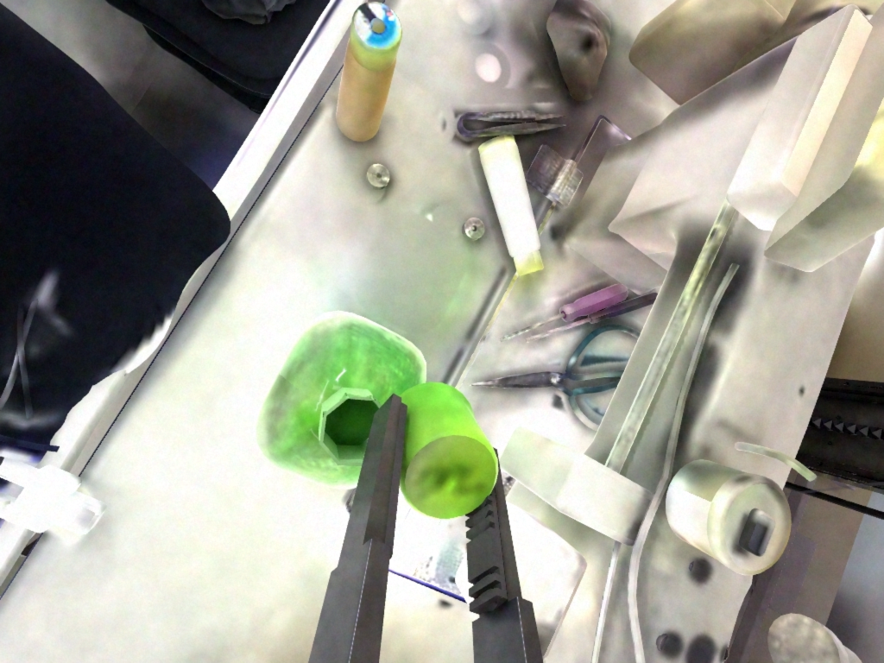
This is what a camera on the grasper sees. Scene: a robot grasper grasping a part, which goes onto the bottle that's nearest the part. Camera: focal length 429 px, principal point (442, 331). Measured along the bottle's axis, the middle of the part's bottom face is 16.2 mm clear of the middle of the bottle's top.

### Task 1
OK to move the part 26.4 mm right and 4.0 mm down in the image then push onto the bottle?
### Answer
Not yet. That move goes the wrong way. Swing the part's rear end 2.4° right and 13.9° up in the image, pivoting on its leading end. Shift the part 26.4 mm left and 4.0 mm down in the image. Then guide it straight on.

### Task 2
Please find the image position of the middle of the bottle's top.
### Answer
(357, 431)

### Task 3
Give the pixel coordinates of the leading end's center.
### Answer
(429, 425)

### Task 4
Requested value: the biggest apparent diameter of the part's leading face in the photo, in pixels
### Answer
94

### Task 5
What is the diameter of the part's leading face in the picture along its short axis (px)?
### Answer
83

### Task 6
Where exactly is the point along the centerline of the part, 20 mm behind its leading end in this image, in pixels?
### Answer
(441, 450)

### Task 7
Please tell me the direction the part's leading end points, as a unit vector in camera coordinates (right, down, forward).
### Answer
[-0.24, -0.24, 0.94]

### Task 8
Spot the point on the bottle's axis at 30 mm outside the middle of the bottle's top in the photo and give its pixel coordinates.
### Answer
(365, 450)

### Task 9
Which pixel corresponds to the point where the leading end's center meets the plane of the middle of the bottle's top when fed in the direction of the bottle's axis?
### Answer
(419, 417)

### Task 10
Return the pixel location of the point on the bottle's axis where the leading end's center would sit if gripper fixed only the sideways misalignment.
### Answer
(361, 440)
